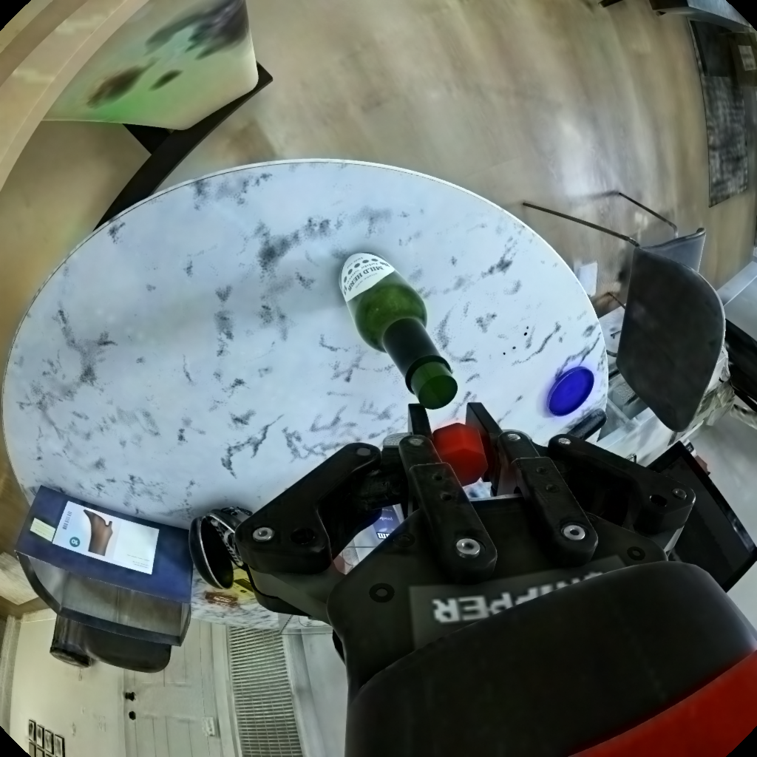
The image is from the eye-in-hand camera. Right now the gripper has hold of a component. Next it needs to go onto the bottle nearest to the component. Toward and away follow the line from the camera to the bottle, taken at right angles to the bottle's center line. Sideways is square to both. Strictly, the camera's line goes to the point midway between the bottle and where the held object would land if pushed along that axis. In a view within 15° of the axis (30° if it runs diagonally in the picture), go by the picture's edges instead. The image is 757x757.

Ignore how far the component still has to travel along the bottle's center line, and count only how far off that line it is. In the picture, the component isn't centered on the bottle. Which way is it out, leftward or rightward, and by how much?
Leftward, 5.7 mm

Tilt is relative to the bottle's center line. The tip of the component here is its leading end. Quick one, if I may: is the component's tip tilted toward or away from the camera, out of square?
Away

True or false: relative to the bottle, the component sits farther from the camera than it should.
True

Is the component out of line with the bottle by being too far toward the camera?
No

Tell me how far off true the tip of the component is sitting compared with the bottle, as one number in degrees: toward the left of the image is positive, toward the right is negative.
-10°
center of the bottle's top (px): (438, 392)
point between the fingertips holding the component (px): (443, 422)
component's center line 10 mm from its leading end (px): (457, 462)
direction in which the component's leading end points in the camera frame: [0.00, -0.53, 0.85]
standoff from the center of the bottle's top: 29.8 mm
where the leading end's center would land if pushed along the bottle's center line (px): (429, 401)
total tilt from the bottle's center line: 14°
